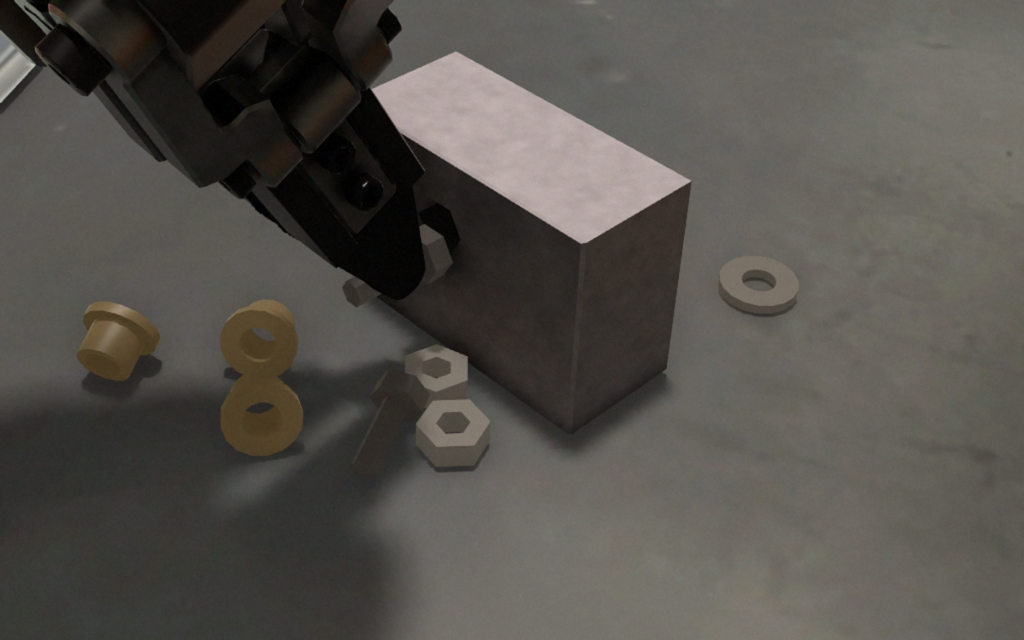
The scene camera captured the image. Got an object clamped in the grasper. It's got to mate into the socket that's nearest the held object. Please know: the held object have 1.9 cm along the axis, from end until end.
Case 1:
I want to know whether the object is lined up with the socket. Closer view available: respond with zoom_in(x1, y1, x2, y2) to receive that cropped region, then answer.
zoom_in(320, 160, 480, 320)
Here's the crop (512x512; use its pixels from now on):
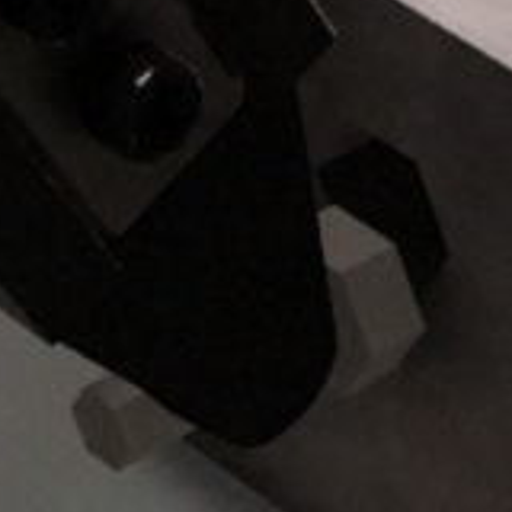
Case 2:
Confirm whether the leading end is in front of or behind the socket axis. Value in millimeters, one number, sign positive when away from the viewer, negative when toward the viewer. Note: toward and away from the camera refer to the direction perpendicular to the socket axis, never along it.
3.3
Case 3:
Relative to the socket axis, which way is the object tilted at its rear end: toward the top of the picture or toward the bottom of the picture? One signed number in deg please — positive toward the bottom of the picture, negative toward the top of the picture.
0
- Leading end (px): (365, 287)
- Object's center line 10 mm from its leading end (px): (228, 360)
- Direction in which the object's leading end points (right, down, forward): [0.72, -0.43, 0.55]
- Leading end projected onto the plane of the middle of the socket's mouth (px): (381, 278)
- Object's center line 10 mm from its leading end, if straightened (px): (228, 361)
